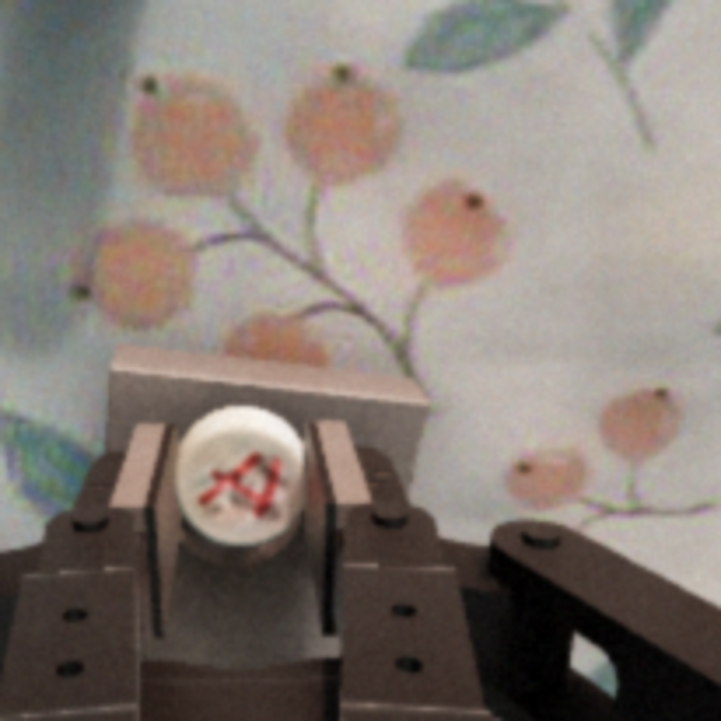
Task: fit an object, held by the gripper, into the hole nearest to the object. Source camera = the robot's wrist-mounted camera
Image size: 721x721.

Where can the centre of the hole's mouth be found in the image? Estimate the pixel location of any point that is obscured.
(236, 508)
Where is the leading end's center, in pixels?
(241, 465)
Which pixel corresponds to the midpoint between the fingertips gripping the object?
(241, 488)
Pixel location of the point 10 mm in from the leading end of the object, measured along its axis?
(241, 488)
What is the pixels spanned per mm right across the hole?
5.1
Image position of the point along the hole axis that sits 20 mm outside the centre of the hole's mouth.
(241, 557)
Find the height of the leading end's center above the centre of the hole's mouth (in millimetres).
3.9 mm
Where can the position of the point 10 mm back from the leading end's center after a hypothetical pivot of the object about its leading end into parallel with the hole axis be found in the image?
(244, 487)
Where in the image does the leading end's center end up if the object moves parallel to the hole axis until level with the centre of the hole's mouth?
(240, 457)
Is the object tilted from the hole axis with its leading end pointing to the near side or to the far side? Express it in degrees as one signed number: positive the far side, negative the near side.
-1
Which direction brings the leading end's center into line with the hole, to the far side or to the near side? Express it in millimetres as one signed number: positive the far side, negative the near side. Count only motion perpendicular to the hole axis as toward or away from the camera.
10.5
